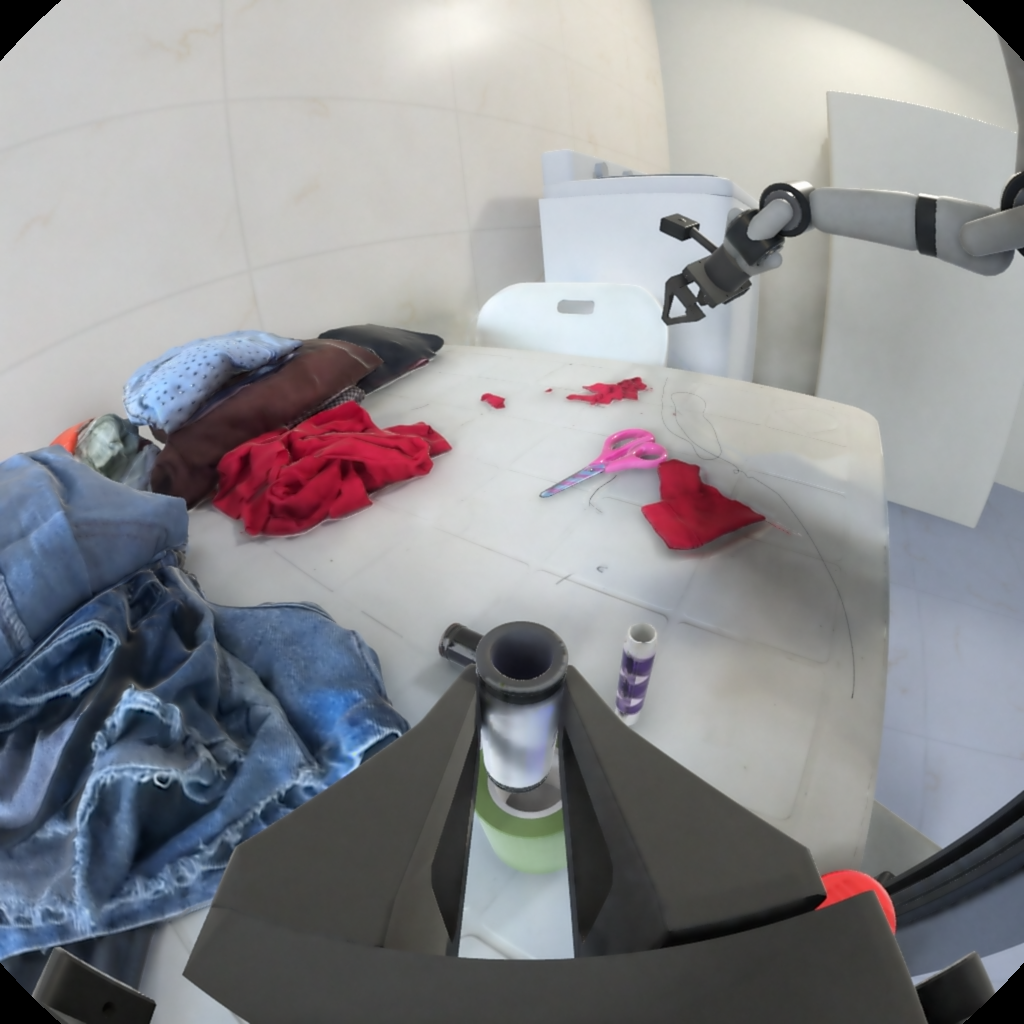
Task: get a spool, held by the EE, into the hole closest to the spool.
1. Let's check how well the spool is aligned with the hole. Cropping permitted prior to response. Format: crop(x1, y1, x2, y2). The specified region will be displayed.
crop(350, 540, 650, 840)
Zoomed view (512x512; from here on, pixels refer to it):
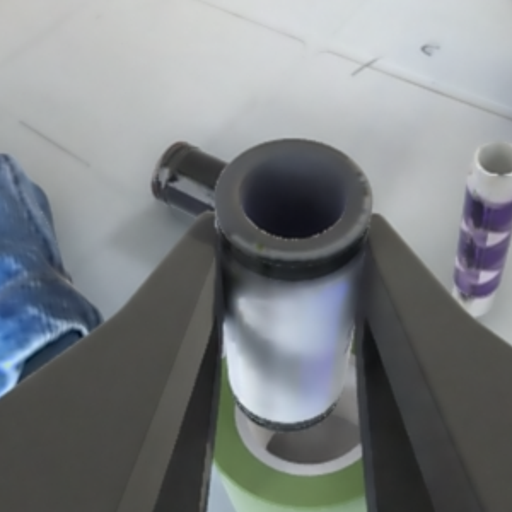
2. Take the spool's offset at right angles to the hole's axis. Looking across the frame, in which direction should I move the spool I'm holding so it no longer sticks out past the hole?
To the right.
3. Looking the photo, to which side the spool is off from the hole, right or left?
Left
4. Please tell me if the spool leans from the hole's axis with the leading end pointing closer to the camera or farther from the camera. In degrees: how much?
2° farther
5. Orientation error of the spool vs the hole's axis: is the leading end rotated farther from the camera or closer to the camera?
farther
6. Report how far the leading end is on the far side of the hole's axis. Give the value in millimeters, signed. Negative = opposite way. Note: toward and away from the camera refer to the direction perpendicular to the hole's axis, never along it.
4
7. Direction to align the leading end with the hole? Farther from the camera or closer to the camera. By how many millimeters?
4 mm closer
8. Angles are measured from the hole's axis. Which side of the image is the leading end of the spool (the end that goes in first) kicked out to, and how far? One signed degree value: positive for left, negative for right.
5°
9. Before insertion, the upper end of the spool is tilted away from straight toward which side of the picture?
Right
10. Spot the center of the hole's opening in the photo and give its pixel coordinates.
(310, 407)
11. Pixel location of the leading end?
(286, 384)
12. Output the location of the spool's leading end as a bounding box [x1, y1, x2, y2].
[231, 338, 342, 433]
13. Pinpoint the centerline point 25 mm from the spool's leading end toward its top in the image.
(289, 319)
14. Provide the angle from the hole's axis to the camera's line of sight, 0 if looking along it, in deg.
24
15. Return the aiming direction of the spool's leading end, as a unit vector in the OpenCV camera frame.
[0.00, 0.82, 0.57]
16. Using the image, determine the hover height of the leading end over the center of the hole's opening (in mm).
2
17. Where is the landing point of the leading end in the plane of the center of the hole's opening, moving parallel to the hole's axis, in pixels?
(287, 389)
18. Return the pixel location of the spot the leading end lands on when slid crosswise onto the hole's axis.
(309, 403)
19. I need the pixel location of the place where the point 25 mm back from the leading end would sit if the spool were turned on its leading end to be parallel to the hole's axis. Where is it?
(273, 316)
